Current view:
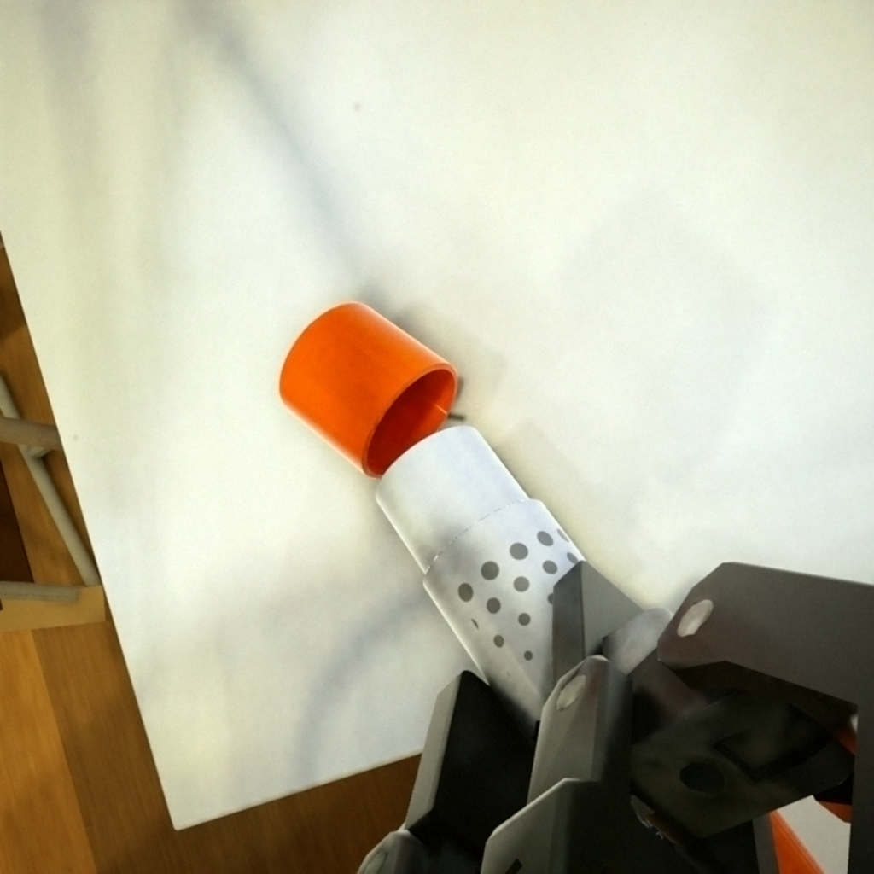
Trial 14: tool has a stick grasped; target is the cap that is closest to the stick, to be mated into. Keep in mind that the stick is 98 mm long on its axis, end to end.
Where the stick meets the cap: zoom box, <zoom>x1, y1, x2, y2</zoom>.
<zoom>260, 240, 670, 650</zoom>
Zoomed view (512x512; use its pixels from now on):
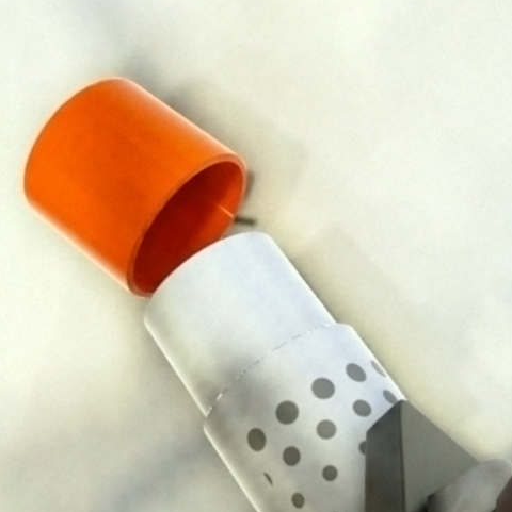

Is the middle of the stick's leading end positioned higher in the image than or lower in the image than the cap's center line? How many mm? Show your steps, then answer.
Leading end at [209, 284], cap at [189, 228]
Gap along the axis ≈ 7.9 mm
Pushed straight in, it lands at [172, 255]
Its miss has a component of 31.4 px toward the bottom of the picture
Scale that way ≈ 6.41 px/mm
Offset = 31.4 / 6.41 = 4.9 mm
Answer: Lower, 4.9 mm

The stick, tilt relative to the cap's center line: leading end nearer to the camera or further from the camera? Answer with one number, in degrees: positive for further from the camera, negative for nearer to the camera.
3

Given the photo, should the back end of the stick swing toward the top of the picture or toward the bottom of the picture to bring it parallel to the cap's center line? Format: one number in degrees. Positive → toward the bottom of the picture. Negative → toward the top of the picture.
-15

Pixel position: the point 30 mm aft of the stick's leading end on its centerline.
[321, 440]

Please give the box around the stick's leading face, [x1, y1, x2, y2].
[144, 231, 273, 333]

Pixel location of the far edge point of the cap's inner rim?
[213, 247]

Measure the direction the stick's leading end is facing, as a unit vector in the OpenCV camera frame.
[-0.54, -0.73, 0.42]
